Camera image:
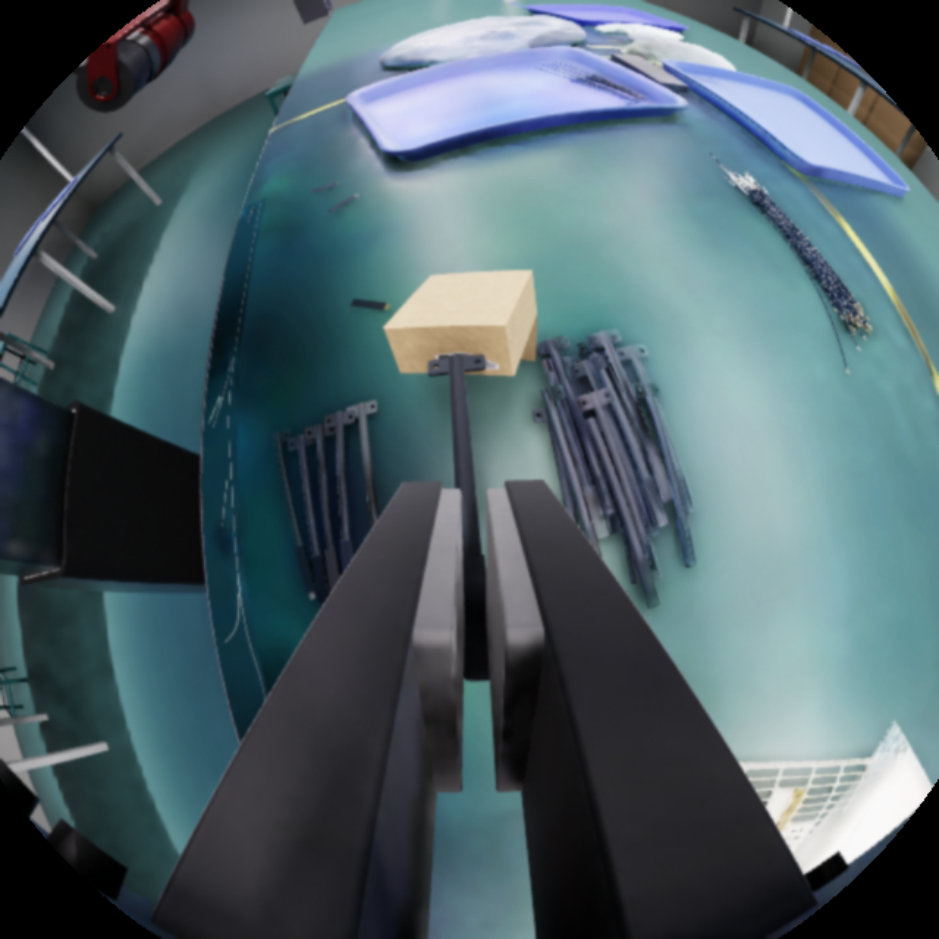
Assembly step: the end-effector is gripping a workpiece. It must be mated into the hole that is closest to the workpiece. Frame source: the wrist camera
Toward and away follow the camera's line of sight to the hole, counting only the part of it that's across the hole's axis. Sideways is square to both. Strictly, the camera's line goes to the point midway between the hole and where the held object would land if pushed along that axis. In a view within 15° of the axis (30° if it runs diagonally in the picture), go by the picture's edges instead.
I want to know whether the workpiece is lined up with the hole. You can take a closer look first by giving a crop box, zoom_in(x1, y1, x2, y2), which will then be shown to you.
zoom_in(300, 260, 590, 550)
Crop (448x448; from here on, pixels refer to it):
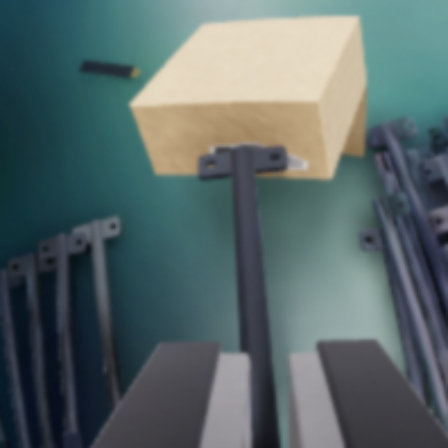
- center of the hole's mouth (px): (257, 155)
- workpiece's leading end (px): (241, 150)
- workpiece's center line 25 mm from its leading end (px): (247, 232)
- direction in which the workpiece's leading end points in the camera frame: [-0.07, -0.78, 0.62]
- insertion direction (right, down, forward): [0.30, -0.76, 0.57]
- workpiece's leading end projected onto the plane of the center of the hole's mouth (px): (255, 127)
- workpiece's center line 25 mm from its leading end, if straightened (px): (196, 231)
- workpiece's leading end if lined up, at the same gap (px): (244, 180)

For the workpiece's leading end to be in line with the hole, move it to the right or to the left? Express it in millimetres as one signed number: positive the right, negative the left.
3.5

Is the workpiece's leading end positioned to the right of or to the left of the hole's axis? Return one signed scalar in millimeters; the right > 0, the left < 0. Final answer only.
-3.5

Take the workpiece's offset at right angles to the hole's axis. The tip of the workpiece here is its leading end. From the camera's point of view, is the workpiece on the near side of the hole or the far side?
The near side.

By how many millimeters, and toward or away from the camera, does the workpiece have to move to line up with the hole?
6.9 mm away from the camera.

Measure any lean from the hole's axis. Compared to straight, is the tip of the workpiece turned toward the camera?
No

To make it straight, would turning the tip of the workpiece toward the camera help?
Yes

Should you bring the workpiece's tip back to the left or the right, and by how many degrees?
The right, 19°

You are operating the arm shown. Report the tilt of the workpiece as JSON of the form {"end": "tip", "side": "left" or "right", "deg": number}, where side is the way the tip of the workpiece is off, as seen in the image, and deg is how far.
{"end": "tip", "side": "left", "deg": 19}
